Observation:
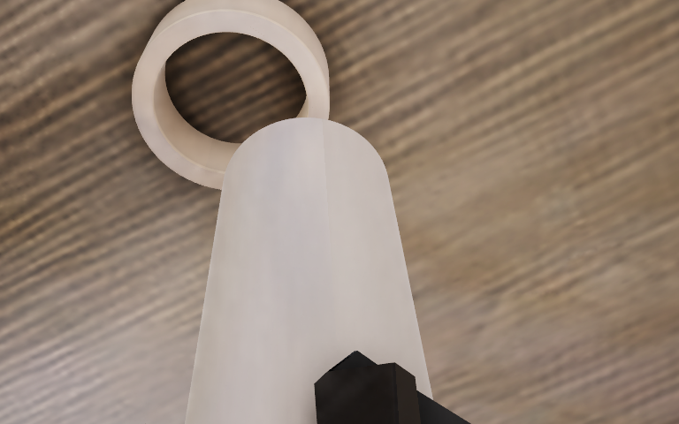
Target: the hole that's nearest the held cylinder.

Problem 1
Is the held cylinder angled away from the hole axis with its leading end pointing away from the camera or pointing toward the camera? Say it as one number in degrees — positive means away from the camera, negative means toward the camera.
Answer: 1
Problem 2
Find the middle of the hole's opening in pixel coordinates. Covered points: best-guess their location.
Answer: (230, 107)
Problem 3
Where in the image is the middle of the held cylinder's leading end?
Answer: (306, 192)
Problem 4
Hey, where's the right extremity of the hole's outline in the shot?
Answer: (307, 117)
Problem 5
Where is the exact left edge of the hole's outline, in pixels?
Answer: (152, 96)
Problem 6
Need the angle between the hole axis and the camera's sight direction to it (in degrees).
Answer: 25°
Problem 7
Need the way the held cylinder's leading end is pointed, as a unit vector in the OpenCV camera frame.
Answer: [-0.04, -0.52, 0.86]
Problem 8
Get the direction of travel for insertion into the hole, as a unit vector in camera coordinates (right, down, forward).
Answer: [-0.02, -0.53, 0.85]
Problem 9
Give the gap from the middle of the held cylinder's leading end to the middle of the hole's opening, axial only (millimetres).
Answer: 30.8 mm
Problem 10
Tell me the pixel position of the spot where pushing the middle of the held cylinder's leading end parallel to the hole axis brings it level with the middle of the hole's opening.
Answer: (308, 117)
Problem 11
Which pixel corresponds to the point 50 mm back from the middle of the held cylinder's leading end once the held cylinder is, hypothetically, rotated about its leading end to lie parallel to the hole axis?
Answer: (300, 397)
